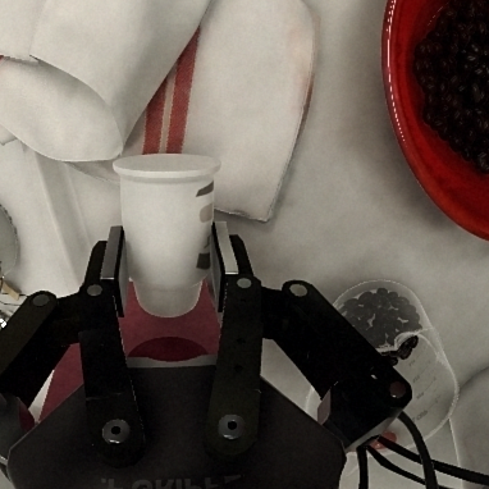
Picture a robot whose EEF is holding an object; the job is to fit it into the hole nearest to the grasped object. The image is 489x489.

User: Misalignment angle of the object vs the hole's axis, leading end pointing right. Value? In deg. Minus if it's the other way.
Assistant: -1.5
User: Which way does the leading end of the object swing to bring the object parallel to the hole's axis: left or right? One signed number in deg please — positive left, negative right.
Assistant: -1.5
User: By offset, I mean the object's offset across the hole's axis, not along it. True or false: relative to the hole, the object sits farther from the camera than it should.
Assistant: True
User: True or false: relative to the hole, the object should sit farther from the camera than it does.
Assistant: False
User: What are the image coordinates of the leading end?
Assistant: (167, 306)
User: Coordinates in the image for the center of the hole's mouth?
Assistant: (168, 361)
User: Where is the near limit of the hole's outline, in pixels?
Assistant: (168, 390)
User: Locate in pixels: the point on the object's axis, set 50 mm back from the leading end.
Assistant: (167, 208)
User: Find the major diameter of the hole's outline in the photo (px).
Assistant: 85 px
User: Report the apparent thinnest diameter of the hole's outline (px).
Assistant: 54 px
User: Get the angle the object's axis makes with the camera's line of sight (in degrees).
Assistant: 58.0°
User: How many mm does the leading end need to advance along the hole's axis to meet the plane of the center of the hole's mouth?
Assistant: 27 mm
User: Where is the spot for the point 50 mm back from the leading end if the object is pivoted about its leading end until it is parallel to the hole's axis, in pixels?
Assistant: (164, 208)
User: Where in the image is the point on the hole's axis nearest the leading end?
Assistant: (166, 318)
